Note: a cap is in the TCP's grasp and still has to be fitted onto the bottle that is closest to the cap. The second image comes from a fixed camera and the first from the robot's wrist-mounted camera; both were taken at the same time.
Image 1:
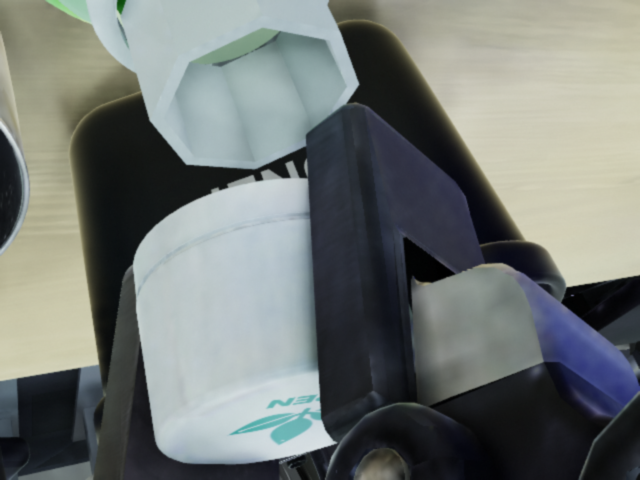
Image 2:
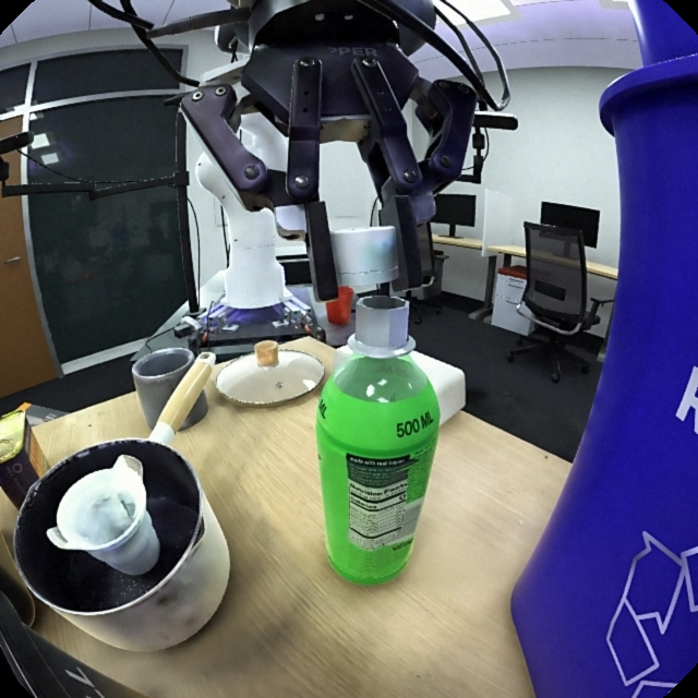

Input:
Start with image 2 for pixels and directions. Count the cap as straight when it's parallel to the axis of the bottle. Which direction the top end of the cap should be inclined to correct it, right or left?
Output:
It should be inclined to the right.
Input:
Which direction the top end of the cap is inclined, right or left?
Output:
It is inclined to the left.
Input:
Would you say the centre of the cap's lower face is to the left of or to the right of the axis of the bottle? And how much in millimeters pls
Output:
8.9 mm left
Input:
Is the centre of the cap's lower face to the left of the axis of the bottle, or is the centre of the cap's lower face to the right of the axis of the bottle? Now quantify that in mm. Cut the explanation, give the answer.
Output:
8.9 mm left
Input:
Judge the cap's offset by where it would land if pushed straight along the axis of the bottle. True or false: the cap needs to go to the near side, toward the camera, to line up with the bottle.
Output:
False
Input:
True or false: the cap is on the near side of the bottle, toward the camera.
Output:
True
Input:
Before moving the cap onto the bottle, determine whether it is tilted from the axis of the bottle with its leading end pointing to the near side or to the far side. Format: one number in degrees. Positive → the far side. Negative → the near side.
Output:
-1
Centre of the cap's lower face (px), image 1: (259, 251)
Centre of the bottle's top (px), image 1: (258, 102)
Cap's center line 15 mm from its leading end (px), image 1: (286, 369)
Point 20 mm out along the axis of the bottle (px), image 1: (314, 245)
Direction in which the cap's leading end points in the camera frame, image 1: [-0.23, -0.84, 0.48]
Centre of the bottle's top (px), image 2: (383, 302)
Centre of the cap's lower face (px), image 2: (362, 278)
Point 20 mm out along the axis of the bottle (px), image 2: (384, 258)
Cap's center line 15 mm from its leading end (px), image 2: (359, 242)
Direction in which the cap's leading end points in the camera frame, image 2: [0.09, 0.92, 0.38]
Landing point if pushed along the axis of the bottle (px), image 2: (362, 307)
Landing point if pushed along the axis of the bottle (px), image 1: (232, 171)
